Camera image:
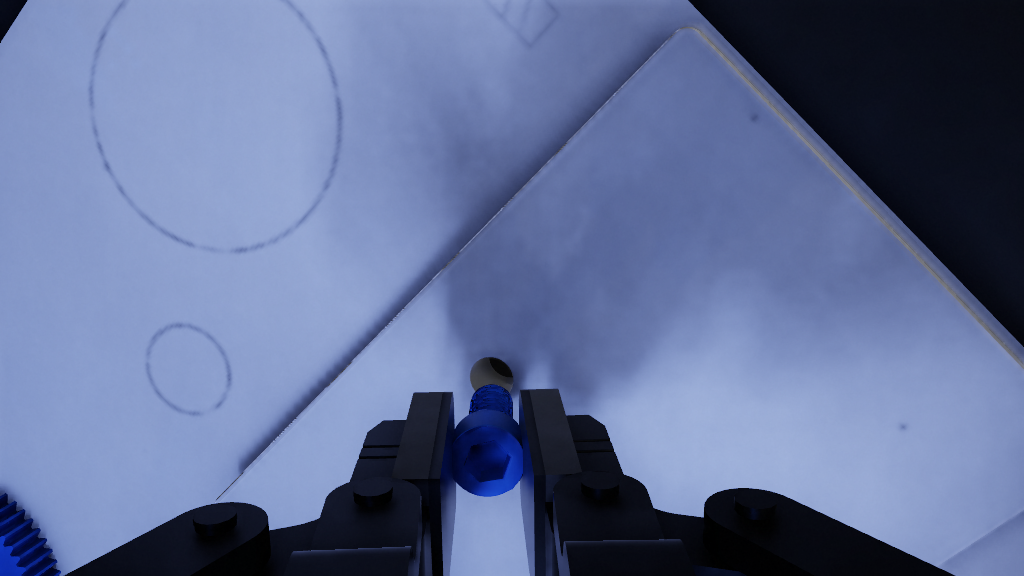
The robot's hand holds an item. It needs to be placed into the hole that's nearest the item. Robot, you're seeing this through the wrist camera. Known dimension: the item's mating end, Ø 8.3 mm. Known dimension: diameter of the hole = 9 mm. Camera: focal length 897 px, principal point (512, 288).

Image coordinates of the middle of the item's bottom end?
(491, 403)
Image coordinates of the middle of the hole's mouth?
(491, 378)
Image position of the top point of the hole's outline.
(491, 357)
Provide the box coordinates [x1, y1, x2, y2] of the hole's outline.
[470, 357, 512, 399]
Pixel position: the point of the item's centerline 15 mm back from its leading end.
(489, 432)
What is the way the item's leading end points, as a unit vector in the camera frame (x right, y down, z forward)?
[0.01, -0.22, 0.97]
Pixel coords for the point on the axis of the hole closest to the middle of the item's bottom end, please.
(482, 389)
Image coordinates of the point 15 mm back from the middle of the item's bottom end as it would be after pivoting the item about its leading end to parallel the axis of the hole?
(469, 432)
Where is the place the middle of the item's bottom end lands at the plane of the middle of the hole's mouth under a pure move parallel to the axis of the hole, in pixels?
(499, 392)
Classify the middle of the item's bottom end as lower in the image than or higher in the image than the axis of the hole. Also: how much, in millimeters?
3 mm lower
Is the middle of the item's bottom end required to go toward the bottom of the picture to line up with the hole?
no
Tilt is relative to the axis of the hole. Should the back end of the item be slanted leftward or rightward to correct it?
It should be slanted leftward.
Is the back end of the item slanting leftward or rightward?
It slants rightward.
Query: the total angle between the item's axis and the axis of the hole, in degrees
14
